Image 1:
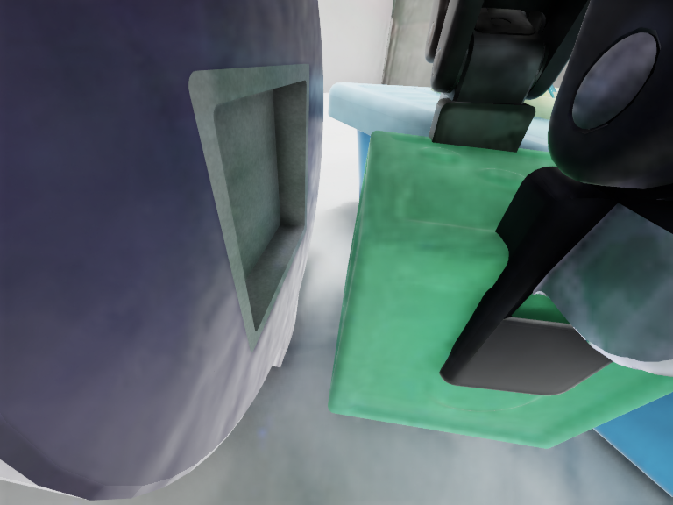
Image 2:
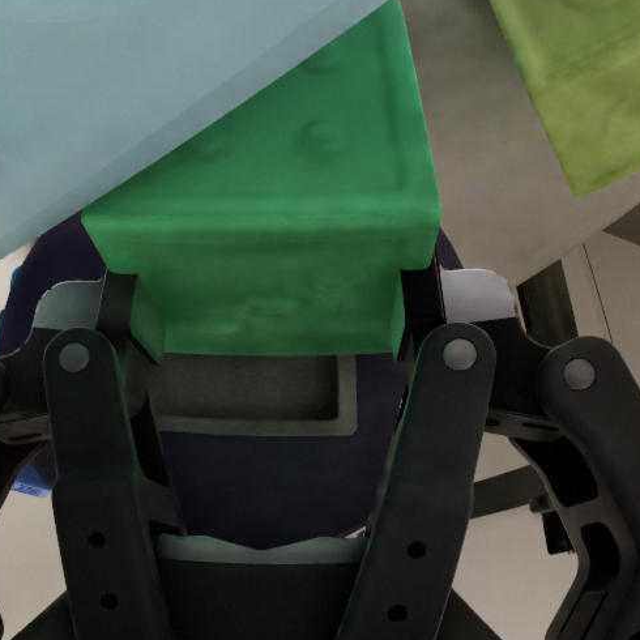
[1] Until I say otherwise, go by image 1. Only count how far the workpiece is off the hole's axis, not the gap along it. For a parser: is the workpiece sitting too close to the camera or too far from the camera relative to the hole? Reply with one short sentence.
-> It is too close to the camera.

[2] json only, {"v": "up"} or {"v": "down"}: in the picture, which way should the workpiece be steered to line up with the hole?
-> {"v": "up"}

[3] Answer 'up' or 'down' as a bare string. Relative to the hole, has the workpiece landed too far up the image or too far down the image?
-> down
